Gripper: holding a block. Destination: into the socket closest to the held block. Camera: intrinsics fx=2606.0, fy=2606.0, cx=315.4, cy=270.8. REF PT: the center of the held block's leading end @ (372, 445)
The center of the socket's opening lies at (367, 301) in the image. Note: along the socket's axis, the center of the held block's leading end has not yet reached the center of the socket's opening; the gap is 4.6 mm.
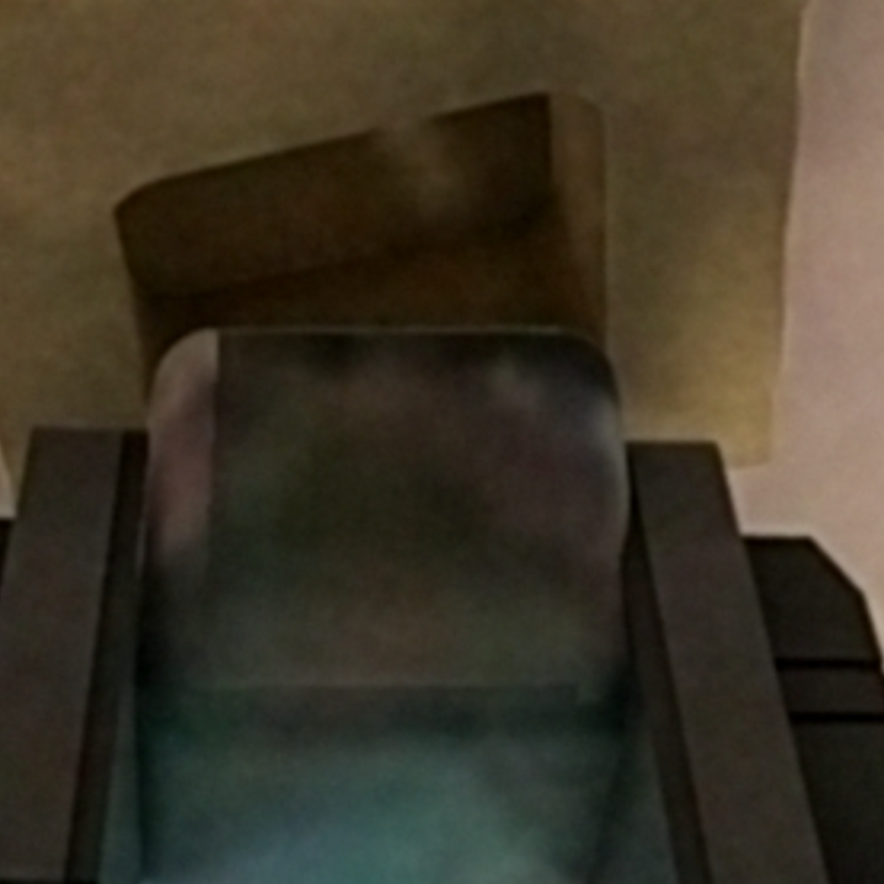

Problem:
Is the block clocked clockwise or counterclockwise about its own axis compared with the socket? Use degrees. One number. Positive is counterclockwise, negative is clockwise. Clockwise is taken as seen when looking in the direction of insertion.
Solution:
-8
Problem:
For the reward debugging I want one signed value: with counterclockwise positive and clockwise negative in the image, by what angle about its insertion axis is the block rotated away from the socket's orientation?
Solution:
-8°
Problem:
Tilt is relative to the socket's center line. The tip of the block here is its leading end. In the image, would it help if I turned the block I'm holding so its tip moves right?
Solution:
No
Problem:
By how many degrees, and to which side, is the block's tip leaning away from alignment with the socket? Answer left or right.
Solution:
10 degrees, right
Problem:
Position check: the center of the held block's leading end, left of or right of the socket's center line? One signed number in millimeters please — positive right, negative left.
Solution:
-1.5
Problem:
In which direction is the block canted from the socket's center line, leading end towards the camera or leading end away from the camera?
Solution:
away
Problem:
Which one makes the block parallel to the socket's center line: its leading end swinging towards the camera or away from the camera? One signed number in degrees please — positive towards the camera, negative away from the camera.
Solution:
2
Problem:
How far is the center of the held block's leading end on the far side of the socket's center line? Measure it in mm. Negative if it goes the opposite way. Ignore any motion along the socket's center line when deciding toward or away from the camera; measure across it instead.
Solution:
7.6
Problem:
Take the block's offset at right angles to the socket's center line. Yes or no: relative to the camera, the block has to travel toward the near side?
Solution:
Yes
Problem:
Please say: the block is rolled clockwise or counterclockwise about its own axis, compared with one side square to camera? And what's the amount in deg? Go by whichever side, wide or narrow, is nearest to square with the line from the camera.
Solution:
clockwise, 4°
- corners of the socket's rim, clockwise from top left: (86, 174), (605, 80), (607, 408), (162, 491)
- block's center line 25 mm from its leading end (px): (374, 829)
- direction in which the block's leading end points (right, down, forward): [0.01, -0.76, 0.65]
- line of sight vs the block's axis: 53°
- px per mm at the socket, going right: 17.4
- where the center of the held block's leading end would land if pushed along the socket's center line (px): (359, 384)
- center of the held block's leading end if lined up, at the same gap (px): (381, 363)
